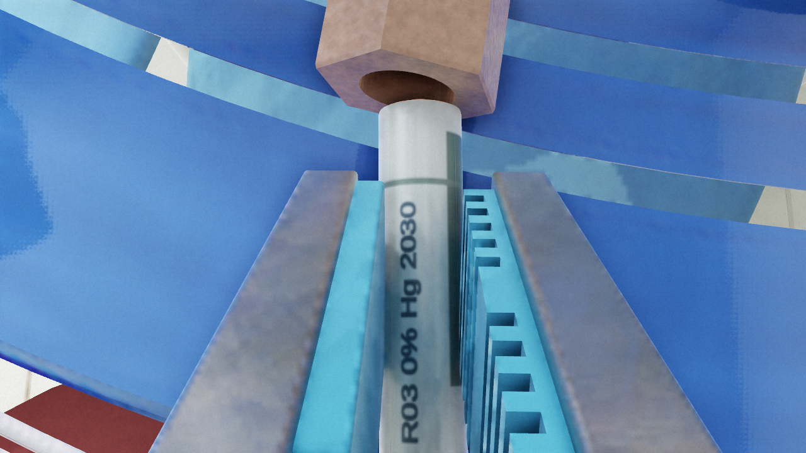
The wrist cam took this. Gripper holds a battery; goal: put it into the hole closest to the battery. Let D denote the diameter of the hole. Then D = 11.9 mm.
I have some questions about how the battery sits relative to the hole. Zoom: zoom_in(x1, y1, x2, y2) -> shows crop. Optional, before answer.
zoom_in(260, 0, 640, 380)
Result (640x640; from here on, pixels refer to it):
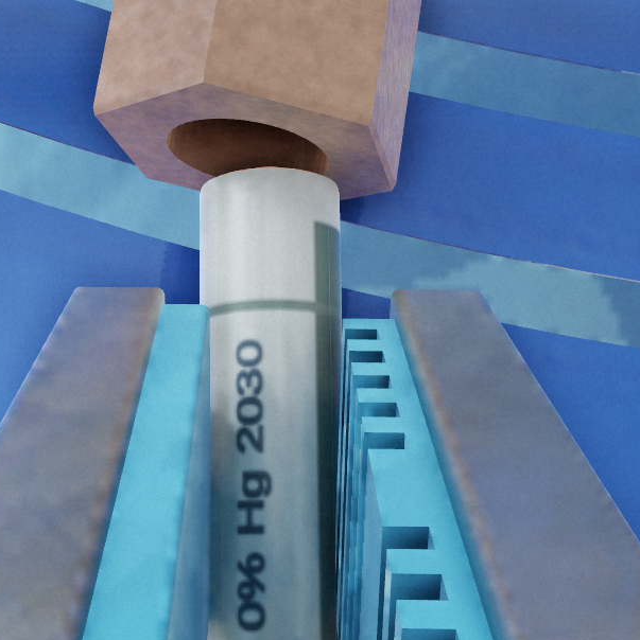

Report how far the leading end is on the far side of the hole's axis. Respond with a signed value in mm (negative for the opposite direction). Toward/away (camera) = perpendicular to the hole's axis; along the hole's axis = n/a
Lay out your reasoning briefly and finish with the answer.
Leading end at (269, 173), hole at (247, 154)
Gap along the axis ≈ 0.5 mm
Pushed straight in, it lands at (270, 167)
Its miss has a component of 8.9 px farther from the camera
Scale that way ≈ 5.12 px/mm
Offset = 8.9 / 5.12 = 1.7 mm
So: 1.7

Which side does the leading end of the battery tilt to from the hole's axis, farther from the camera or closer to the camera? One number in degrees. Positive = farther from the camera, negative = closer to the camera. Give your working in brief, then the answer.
If it were straight, the battery would be seen about 69° from end-on
It's seen about 72° from end-on
Its back end leans 72 - 69 = 3° farther from the camera, so its leading end points closer to the camera
So: -3

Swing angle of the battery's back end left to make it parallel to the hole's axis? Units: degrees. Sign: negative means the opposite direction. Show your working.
Leading end at (269, 173)
30 mm back along its center line: (273, 584)
If it were straight, that would be at (203, 578)
The difference has a component of 70.8 px right
At about 14.35 px/mm, that's 70.8 / 14.35 = 4.9 mm
Its back end leans asin(4.9 / 30) = 9° that way, so its leading end points left
So: 9
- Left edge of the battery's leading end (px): (200, 173)
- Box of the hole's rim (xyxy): [167, 118, 328, 186]
